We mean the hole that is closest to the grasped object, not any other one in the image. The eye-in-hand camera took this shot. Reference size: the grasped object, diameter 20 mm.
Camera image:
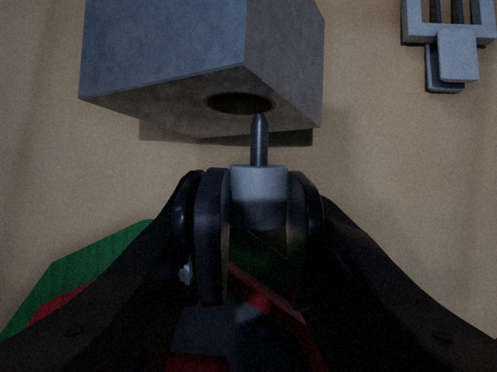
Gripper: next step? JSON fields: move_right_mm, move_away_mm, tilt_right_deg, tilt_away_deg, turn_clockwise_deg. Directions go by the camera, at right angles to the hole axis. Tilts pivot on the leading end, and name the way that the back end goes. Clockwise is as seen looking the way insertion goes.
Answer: {"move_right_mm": -6.7, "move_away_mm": -3.2, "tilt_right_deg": -2, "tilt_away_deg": -12, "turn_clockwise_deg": 0}

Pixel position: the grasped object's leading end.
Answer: (259, 113)

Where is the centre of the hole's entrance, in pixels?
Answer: (239, 104)

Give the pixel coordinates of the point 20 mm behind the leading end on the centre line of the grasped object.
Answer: (258, 173)

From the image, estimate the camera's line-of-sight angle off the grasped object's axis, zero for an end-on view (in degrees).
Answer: 85

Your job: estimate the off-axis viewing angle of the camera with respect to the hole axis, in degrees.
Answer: 72

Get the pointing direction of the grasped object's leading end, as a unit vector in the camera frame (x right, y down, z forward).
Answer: [0.02, -0.99, -0.14]

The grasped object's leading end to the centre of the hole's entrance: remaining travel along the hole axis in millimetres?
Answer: 1.5 mm

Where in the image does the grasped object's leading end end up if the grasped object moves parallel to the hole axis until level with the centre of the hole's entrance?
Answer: (259, 108)

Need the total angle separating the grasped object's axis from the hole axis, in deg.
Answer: 12
